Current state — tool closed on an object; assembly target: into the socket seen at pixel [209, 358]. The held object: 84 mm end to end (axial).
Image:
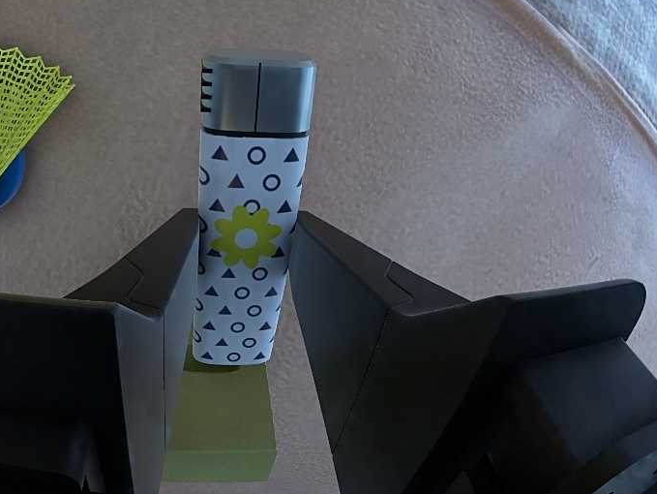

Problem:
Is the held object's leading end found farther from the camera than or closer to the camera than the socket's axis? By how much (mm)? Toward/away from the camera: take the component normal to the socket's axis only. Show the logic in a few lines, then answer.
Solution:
Leading end at (231, 351), socket at (209, 358)
Gap along the axis ≈ 25.4 mm
Pushed straight in, it lands at (225, 400)
Its miss has a component of 40.5 px closer to the camera
Scale that way ≈ 2.25 px/mm
Offset = 40.5 / 2.25 = 18.0 mm
Answer: 18.0 mm closer
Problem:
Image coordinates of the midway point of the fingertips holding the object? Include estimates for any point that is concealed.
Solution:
(236, 229)
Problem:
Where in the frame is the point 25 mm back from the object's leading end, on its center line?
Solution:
(239, 288)
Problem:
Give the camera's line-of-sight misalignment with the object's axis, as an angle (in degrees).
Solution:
41
